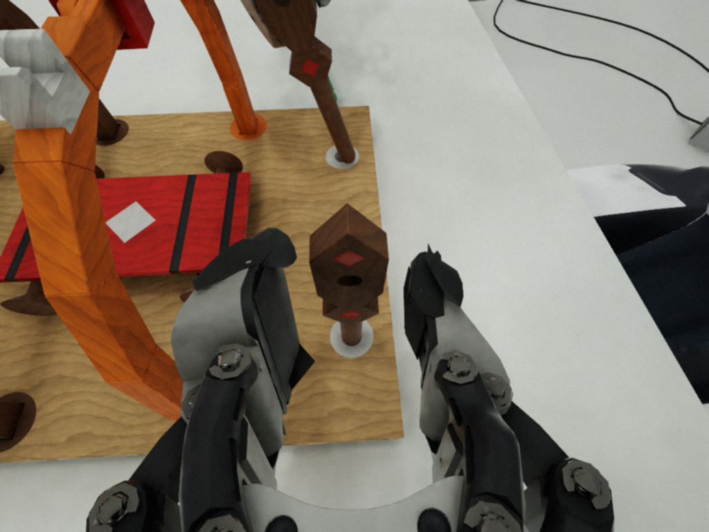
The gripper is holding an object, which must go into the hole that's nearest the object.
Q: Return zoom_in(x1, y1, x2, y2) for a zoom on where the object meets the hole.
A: zoom_in(320, 90, 420, 190)
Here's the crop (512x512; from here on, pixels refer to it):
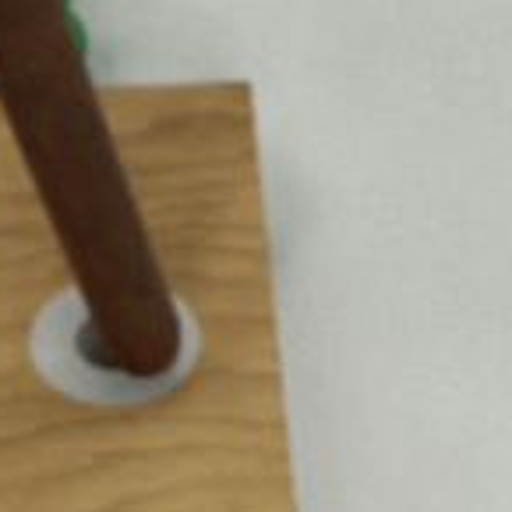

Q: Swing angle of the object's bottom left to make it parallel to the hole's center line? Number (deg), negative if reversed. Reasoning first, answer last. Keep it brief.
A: Bottom at (150, 354)
50 mm back along its center line: (29, 50)
If it were straight, that would be at (143, 34)
The difference has a component of 115.0 px left
At about 8.79 px/mm, that's 115.0 / 8.79 = 13.1 mm
Its back end leans asin(13.1 / 50) = 15° that way, so its bottom points right
Final answer: 15

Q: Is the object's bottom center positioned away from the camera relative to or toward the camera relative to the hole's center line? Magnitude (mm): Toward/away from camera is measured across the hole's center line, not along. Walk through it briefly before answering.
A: Bottom at (150, 354), hole at (114, 340)
Gap along the axis ≈ 3.4 mm
Pushed straight in, it lands at (150, 372)
Its miss has a component of 33.3 px toward the camera
Scale that way ≈ 5.42 px/mm
Offset = 33.3 / 5.42 = 6.1 mm
Final answer: toward, 6.1 mm

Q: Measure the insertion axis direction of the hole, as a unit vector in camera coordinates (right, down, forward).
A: [0.00, 0.45, 0.89]

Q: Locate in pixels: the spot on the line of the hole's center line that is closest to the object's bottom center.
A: (114, 321)
